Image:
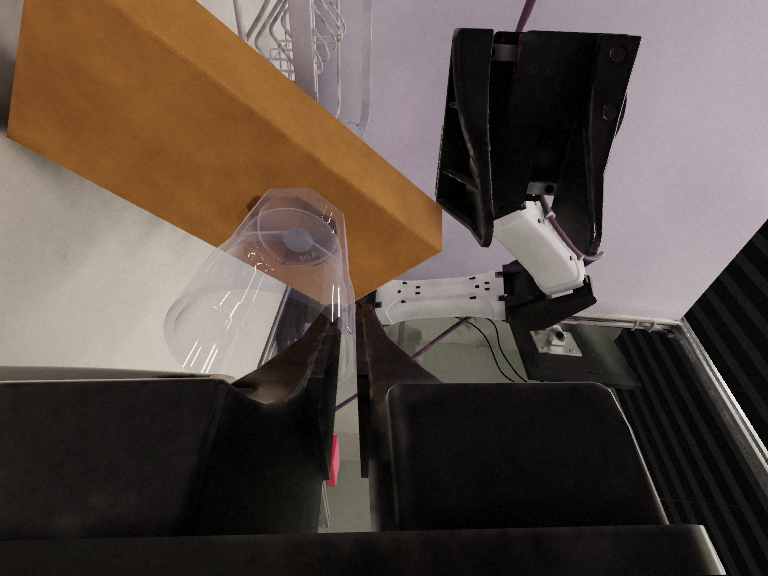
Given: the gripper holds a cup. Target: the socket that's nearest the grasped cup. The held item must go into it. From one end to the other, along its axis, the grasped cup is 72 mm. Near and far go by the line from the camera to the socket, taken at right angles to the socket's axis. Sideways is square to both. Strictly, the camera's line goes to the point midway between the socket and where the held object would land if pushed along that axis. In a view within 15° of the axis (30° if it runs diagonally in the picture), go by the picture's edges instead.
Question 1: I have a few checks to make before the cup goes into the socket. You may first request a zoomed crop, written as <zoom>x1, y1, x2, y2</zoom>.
<zoom>140, 40, 480, 380</zoom>
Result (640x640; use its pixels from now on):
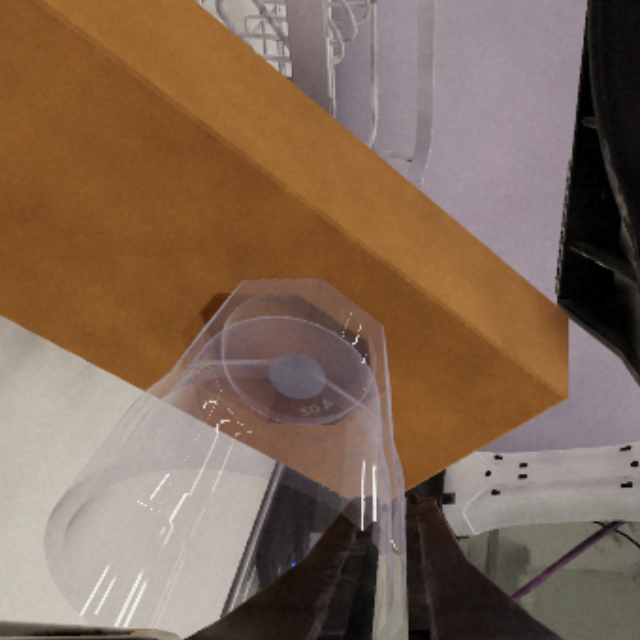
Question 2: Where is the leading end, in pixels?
[299, 357]
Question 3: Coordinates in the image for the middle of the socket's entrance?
[281, 365]
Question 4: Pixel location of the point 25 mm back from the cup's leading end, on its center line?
[281, 421]
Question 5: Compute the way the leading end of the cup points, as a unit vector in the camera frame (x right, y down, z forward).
[0.01, -0.68, 0.73]
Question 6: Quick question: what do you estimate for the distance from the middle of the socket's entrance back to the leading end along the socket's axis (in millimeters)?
7.3
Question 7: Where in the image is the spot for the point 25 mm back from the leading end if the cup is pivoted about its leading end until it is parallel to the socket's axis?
[276, 436]
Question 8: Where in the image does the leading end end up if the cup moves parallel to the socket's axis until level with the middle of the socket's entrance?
[305, 337]
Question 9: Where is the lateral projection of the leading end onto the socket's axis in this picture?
[274, 386]
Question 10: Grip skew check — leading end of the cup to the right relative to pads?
yes
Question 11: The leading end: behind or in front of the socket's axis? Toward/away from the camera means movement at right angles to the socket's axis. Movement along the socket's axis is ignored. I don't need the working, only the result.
in front
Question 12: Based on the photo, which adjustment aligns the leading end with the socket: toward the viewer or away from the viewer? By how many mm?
13.6 mm away
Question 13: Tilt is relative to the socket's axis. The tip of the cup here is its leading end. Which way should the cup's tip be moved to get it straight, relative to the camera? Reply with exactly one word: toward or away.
toward
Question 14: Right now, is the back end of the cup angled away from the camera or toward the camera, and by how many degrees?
Toward the camera, 12 degrees
